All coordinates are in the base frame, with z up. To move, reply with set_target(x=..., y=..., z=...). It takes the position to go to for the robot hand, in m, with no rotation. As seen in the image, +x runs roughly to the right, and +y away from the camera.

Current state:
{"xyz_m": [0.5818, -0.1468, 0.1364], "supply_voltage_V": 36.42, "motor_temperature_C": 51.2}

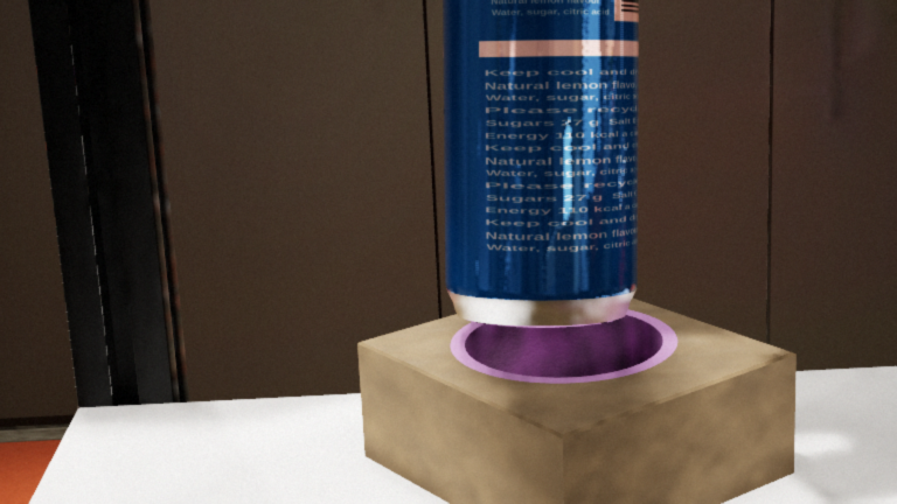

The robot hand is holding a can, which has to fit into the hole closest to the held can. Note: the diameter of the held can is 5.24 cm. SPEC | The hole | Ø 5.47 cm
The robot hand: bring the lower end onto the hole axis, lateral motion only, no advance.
set_target(x=0.5881, y=-0.1443, z=0.1364)
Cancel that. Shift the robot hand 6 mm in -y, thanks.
set_target(x=0.5818, y=-0.1528, z=0.1364)
